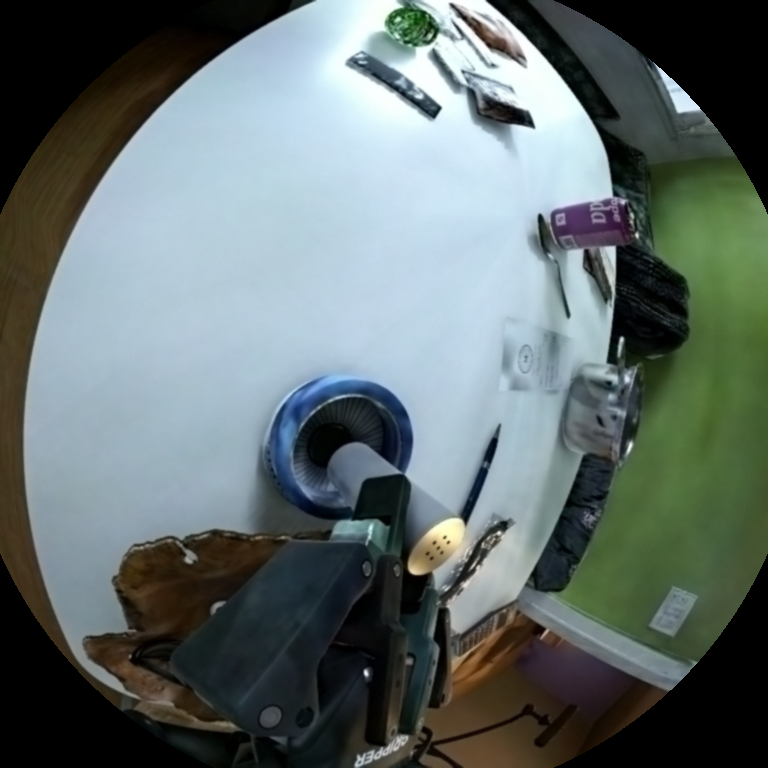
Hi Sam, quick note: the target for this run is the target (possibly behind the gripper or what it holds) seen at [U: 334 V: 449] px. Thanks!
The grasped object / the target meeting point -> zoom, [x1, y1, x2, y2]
[280, 360, 500, 580]
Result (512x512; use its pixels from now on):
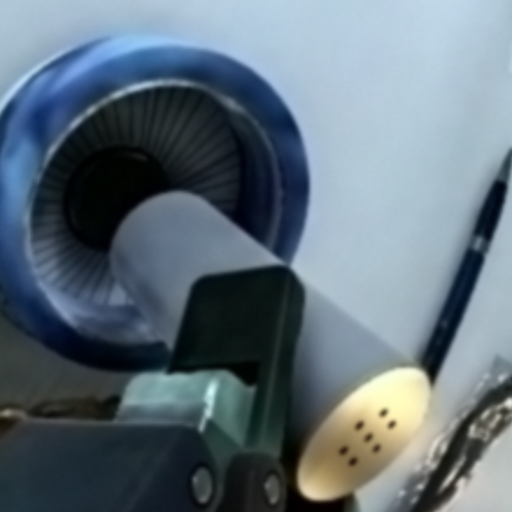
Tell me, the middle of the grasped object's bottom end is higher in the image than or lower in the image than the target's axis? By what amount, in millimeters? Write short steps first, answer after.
Leading end at (166, 247), target at (125, 207)
Gap along the axis ≈ 22.7 mm
Pushed straight on, it lands at (134, 217)
Its miss has a component of 11.0 px toward the bottom of the picture
Scale that way ≈ 3.24 px/mm
Offset = 11.0 / 3.24 = 3.4 mm
=> 3.4 mm lower
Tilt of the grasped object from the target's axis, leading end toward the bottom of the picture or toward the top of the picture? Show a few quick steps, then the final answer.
Leading end at (166, 247)
50 mm back along its center line: (277, 355)
If it were straight, that would be at (271, 340)
The difference has a component of 17.8 px toward the bottom of the picture
At about 4.06 px/mm, that's 17.8 / 4.06 = 4.4 mm
Its back end leans asin(4.4 / 50) = 5° that way, so its leading end points toward the top of the picture
=> up
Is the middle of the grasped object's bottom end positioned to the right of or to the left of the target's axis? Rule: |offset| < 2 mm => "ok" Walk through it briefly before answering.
Leading end at (166, 247), target at (125, 207)
Gap along the axis ≈ 22.7 mm
Pushed straight on, it lands at (134, 217)
Its miss has a component of 8.2 px to the right
Scale that way ≈ 3.33 px/mm
Offset = 8.2 / 3.33 = 2.5 mm
=> right
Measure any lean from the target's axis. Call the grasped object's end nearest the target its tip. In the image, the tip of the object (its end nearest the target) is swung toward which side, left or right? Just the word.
left
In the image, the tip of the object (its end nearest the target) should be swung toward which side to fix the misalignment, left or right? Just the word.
right
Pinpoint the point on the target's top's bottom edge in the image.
(128, 255)
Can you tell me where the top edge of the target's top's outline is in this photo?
(123, 157)
